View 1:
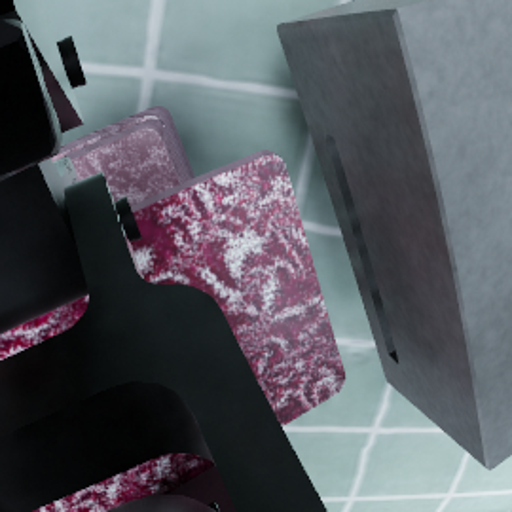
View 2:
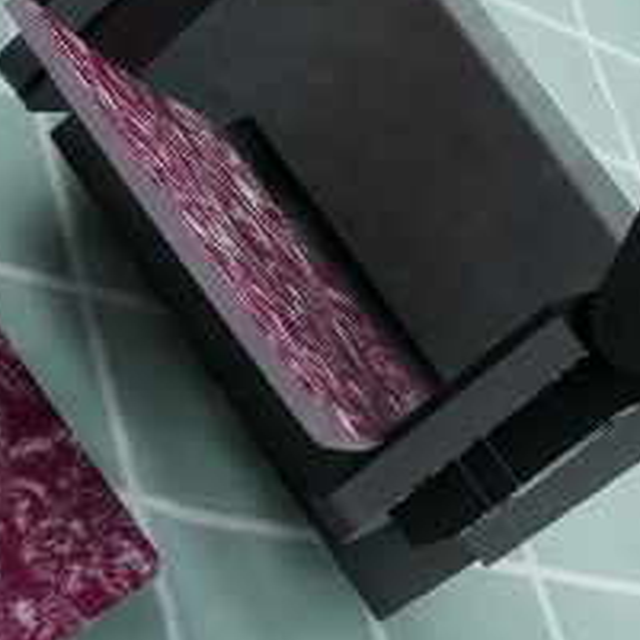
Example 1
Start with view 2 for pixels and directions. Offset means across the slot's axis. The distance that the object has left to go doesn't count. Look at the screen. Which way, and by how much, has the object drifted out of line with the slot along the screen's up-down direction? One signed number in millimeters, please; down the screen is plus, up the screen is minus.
-2.4 mm
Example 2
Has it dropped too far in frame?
No
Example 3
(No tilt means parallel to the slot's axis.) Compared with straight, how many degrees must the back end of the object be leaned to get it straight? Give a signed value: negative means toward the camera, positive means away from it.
+8°
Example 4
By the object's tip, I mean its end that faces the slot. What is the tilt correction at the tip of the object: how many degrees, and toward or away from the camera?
8° toward the camera
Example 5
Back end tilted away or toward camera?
toward
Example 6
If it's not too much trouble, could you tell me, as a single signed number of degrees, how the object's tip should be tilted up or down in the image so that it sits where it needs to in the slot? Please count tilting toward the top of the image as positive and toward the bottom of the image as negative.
+8°
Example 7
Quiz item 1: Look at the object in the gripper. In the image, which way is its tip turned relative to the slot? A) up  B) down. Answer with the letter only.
B
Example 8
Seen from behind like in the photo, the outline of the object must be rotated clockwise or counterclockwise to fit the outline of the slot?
clockwise
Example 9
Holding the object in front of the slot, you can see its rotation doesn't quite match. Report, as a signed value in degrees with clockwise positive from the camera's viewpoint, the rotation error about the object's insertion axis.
-3 degrees
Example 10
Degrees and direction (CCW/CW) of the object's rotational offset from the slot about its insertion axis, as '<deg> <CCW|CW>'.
3 CCW
